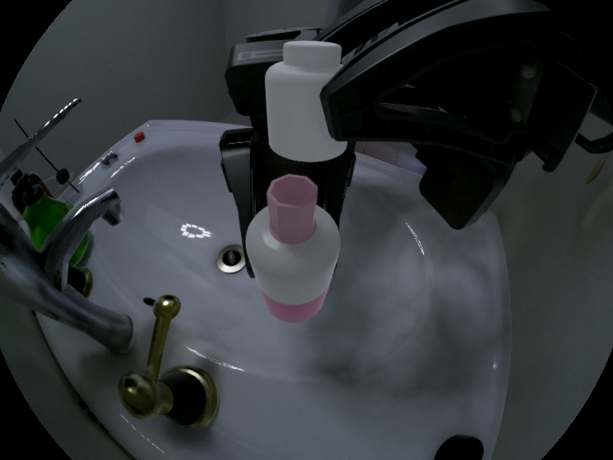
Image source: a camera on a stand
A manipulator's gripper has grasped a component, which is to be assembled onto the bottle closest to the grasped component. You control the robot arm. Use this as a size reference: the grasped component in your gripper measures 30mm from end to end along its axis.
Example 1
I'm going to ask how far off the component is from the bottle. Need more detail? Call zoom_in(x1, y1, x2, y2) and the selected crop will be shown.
zoom_in(190, 0, 470, 280)
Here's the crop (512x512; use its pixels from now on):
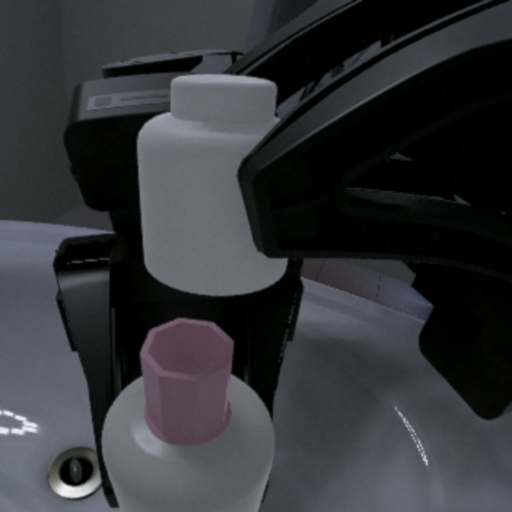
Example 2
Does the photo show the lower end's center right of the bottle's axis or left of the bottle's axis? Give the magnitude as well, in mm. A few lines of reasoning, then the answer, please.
Lower end at (215, 255), bottle at (188, 346)
Gap along the axis ≈ 19.6 mm
Pushed straight on, it lands at (210, 342)
Its miss has a component of 22.2 px right
Scale that way ≈ 5.11 px/mm
Offset = 22.2 / 5.11 = 4.3 mm
So: Right, 4.3 mm
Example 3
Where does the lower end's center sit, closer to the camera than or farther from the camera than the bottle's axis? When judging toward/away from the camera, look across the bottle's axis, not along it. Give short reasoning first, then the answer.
Lower end at (215, 255), bottle at (188, 346)
Gap along the axis ≈ 19.6 mm
Pushed straight on, it lands at (210, 342)
Its miss has a component of 4.9 px farther from the camera
Scale that way ≈ 3.39 px/mm
Offset = 4.9 / 3.39 = 1.4 mm
So: Farther
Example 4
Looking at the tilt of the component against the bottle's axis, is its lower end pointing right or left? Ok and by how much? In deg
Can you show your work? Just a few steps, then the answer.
Lower end at (215, 255)
20 mm back along its center line: (221, 140)
If it were straight, that would be at (222, 140)
The difference has a component of 1.7 px left
At about 7.08 px/mm, that's 1.7 / 7.08 = 0.2 mm
Its upper end leans asin(0.2 / 20) = 1° that way, so its lower end points right
So: Right, 1°
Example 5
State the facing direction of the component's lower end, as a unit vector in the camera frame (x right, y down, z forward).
[-0.03, 0.61, 0.79]
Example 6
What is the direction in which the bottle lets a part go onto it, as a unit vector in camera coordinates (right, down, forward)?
[-0.05, 0.61, 0.79]
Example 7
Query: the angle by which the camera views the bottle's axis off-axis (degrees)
48°
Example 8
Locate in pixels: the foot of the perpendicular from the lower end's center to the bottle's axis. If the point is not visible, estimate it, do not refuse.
(189, 259)
